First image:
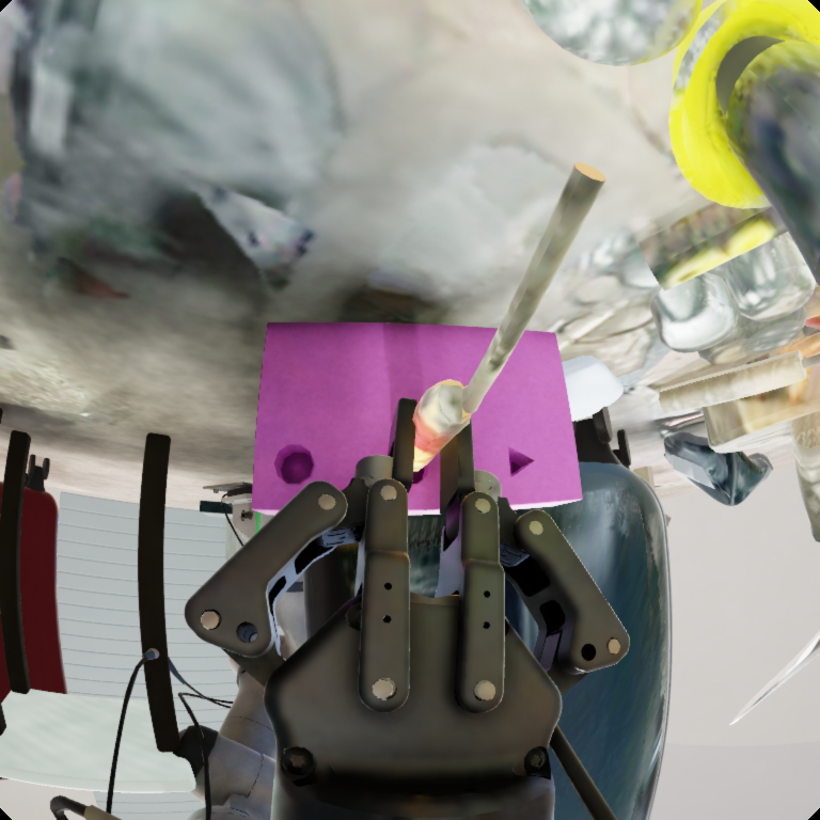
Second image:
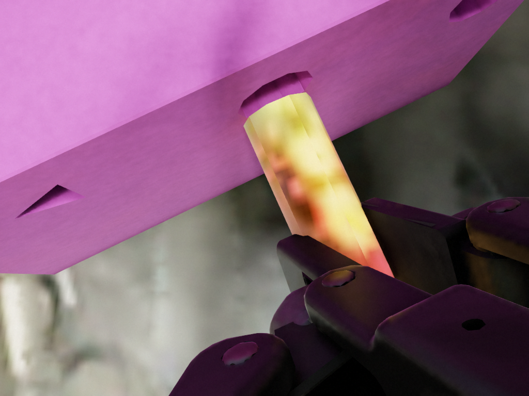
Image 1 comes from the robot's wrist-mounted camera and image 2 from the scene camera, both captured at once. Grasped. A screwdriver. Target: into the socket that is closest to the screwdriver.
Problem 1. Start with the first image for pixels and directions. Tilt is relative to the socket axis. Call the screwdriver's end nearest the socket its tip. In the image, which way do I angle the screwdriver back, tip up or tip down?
Tip up
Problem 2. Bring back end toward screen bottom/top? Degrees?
Toward screen bottom, 3°
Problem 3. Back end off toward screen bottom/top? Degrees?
Toward screen top, 3°
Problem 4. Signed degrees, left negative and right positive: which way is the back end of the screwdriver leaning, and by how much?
+2°
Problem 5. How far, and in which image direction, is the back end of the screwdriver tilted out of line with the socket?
2° to the right
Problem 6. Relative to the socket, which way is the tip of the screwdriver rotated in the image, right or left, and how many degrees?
Left, 2 degrees
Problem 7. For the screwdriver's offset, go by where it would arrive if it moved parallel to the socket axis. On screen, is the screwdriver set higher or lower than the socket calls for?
higher
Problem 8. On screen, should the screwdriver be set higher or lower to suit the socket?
lower
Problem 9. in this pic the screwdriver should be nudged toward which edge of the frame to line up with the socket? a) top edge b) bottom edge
b
